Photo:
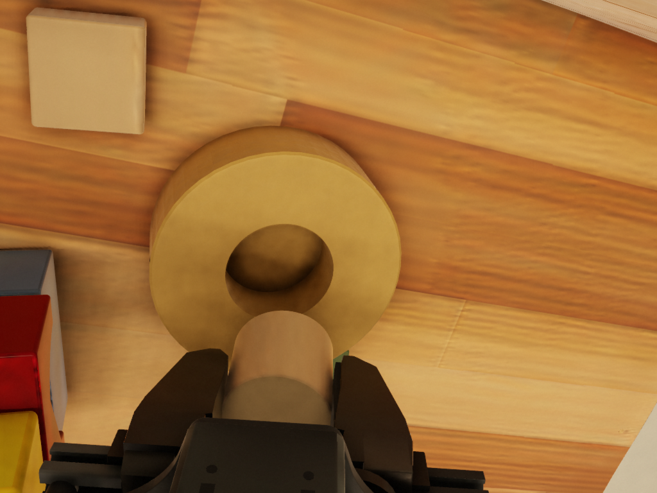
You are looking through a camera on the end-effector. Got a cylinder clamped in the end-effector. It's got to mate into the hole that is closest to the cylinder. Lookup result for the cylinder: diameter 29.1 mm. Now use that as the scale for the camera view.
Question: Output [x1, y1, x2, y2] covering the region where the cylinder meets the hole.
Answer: [80, 163, 410, 493]
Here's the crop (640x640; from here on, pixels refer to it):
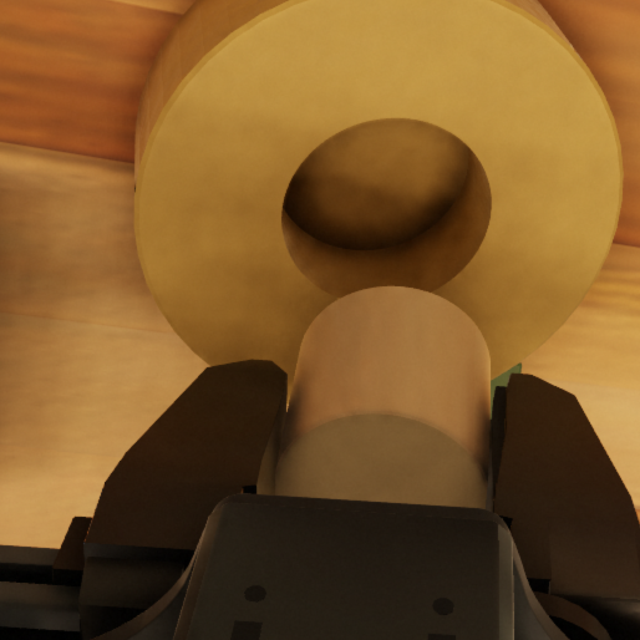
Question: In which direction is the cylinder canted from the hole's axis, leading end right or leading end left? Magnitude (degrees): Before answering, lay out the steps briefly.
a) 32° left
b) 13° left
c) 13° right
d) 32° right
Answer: Leading end at (395, 363)
20 mm back along its center line: (385, 451)
If it were straight, that would be at (418, 445)
The difference has a component of 32.9 px left
At about 7.22 px/mm, that's 32.9 / 7.22 = 4.6 mm
Its back end leans asin(4.6 / 20) = 13° that way, so its leading end points right
Answer: c
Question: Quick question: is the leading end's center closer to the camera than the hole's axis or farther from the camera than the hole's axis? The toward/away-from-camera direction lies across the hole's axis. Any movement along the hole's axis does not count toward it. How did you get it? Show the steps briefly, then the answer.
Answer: Leading end at (395, 363), hole at (388, 214)
Gap along the axis ≈ 16.2 mm
Pushed straight in, it lands at (379, 306)
Its miss has a component of 85.1 px farther from the camera
Scale that way ≈ 5.31 px/mm
Offset = 85.1 / 5.31 = 16.0 mm
Answer: Farther
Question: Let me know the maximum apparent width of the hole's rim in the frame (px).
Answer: 212 px
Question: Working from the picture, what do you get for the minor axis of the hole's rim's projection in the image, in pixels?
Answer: 182 px
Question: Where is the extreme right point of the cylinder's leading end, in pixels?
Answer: (488, 347)
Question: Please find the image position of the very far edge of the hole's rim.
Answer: (413, 299)
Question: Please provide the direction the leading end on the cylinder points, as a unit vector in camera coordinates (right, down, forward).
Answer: [0.01, -0.49, 0.87]
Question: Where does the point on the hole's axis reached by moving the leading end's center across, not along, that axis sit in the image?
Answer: (405, 267)
